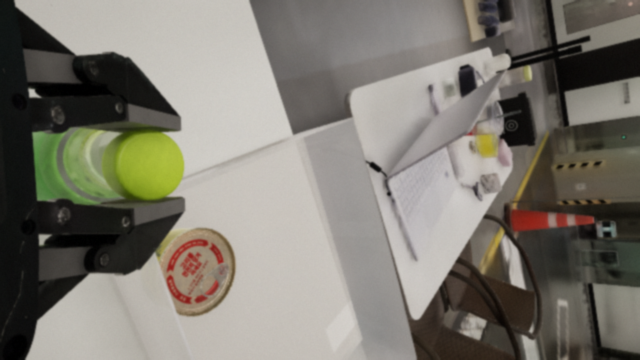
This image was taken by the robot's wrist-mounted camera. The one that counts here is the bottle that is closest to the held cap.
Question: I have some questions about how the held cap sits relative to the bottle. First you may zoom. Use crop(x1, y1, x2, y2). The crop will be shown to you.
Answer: crop(30, 70, 200, 240)
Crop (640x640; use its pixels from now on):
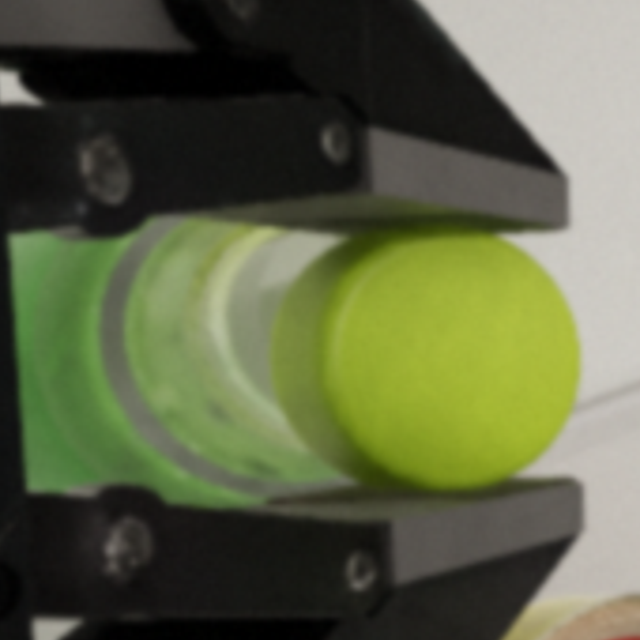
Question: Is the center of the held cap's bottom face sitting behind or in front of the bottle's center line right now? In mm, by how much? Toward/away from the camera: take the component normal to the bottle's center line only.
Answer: 3.6 mm in front
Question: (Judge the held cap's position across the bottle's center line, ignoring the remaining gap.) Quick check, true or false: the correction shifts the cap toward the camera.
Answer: False
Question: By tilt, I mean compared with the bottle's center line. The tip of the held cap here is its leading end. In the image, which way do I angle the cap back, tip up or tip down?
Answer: Tip down
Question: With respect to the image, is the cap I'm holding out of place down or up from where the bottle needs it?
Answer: down
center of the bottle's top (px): (376, 313)
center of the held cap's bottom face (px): (411, 360)
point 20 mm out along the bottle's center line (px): (449, 289)
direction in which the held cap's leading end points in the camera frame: [-0.79, -0.01, 0.62]
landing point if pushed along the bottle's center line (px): (366, 371)
